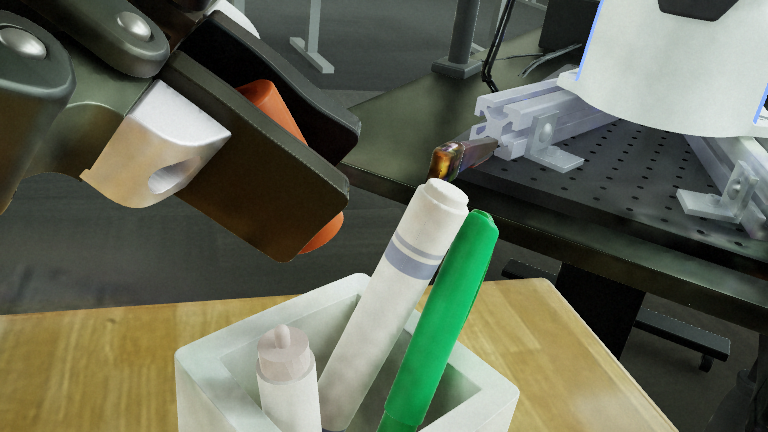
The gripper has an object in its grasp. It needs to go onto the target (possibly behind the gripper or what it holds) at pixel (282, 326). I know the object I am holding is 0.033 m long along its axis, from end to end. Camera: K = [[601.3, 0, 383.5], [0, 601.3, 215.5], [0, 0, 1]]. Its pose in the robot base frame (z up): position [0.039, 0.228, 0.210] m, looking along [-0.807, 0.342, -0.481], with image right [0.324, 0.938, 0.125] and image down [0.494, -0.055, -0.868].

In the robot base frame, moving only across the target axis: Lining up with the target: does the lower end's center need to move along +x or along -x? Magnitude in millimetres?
+x, 0.9 mm

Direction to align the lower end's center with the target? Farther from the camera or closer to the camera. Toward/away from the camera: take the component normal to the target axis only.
Closer

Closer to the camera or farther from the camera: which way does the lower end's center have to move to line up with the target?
Closer

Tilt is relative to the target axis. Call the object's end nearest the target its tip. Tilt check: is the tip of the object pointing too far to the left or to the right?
right

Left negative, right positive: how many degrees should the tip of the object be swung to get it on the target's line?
-28°

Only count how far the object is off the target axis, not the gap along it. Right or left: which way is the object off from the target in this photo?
It's off to the right.

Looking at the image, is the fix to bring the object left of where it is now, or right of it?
The fix is to bring it left.

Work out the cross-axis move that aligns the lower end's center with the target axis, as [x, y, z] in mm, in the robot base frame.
[0.9, -5.1, 0.0]

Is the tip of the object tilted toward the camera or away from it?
away

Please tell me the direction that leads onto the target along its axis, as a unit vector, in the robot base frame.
[0.00, 0.00, -1.00]

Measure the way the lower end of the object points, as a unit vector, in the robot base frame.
[0.03, 0.47, -0.88]

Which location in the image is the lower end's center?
(310, 229)

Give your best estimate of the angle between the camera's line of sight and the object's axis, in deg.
58 degrees

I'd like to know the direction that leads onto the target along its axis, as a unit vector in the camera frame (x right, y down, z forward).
[-0.12, 0.87, 0.48]

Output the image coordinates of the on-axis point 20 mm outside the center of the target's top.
(286, 254)

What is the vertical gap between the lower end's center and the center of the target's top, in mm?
25.3 mm

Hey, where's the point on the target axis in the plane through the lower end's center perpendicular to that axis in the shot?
(287, 233)

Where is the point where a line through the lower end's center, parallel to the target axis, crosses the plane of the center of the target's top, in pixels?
(303, 321)

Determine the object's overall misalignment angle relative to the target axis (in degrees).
28 degrees
